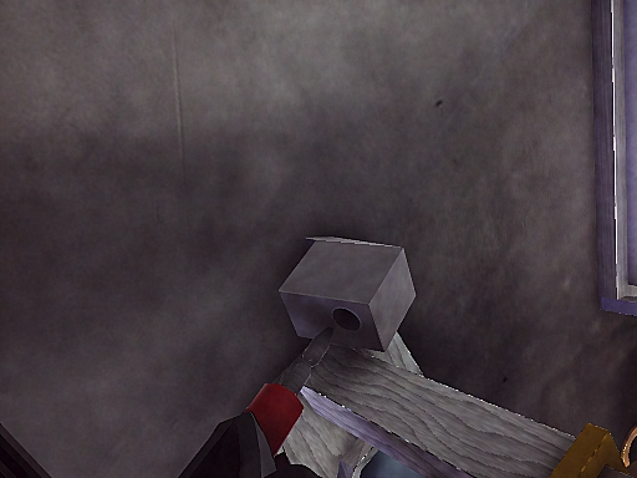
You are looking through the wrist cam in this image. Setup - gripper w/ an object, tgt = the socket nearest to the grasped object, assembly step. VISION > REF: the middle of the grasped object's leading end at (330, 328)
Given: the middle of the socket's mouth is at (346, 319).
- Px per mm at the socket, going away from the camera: 1.7
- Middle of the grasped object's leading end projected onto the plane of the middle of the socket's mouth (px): (332, 326)
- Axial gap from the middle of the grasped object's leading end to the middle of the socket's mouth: 1 mm
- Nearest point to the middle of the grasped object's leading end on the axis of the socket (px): (344, 322)
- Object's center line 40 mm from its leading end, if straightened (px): (271, 421)
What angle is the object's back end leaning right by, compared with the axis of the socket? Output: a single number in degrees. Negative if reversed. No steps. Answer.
-1
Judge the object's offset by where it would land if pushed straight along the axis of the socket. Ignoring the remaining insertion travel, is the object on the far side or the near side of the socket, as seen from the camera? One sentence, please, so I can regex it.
It is on the far side.
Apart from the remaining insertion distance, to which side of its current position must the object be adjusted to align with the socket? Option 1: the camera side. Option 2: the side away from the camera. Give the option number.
1
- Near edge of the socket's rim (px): (351, 311)
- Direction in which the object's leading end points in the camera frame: [0.47, -0.58, 0.67]
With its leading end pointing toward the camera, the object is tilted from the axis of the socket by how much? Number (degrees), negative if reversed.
-2
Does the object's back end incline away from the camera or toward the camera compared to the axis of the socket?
Toward
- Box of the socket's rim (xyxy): [332, 308, 360, 330]
